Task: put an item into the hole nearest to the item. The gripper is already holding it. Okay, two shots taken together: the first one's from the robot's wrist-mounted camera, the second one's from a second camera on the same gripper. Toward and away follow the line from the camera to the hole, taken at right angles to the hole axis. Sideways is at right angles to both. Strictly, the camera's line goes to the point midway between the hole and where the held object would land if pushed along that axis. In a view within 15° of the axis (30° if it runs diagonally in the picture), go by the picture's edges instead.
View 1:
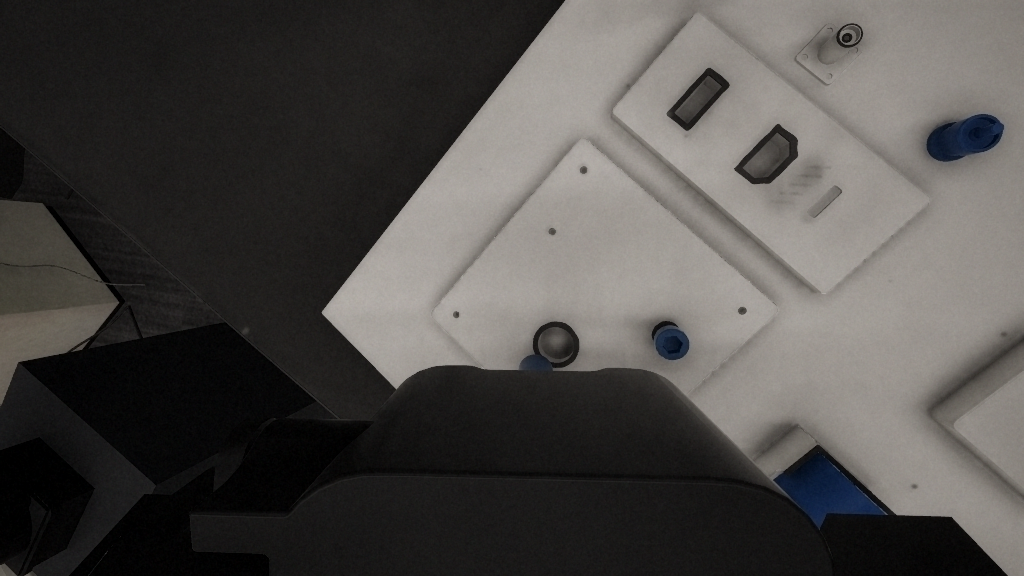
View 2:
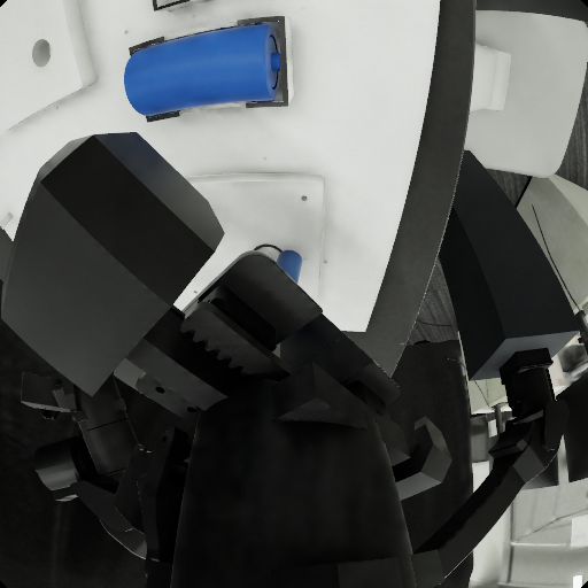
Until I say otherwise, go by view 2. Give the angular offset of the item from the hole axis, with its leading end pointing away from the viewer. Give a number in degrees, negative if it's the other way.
9
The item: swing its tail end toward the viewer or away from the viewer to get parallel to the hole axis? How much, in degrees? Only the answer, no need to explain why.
9° away
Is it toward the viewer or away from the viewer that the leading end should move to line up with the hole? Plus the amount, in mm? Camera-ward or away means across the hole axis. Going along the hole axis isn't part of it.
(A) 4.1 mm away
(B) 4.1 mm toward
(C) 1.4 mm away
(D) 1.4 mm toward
A
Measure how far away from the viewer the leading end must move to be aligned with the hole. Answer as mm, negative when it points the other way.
4.1
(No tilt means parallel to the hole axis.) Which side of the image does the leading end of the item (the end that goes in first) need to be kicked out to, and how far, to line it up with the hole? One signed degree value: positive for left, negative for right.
4°
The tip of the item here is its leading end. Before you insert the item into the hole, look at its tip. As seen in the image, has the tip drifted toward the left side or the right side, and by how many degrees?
The right side, 4 degrees
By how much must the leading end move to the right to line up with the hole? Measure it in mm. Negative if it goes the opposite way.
-14.0
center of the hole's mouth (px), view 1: (555, 345)
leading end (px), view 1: (535, 370)
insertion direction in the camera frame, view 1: [0.22, -0.09, 0.97]
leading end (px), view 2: (290, 259)
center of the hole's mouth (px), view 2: (268, 256)
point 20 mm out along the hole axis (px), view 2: (263, 279)
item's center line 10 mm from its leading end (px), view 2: (287, 269)
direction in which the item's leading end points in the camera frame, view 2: [0.15, -0.67, 0.73]
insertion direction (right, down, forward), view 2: [0.10, -0.79, 0.60]
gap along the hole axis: 3.5 mm
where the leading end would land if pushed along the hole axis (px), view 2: (290, 256)
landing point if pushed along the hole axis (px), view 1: (536, 368)
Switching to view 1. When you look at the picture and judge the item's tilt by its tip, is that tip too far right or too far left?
The tip is too far left.
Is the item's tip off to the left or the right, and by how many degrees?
The left, 10°
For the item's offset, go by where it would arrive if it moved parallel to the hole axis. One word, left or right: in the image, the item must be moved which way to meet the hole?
right
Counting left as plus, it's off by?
2.2 mm
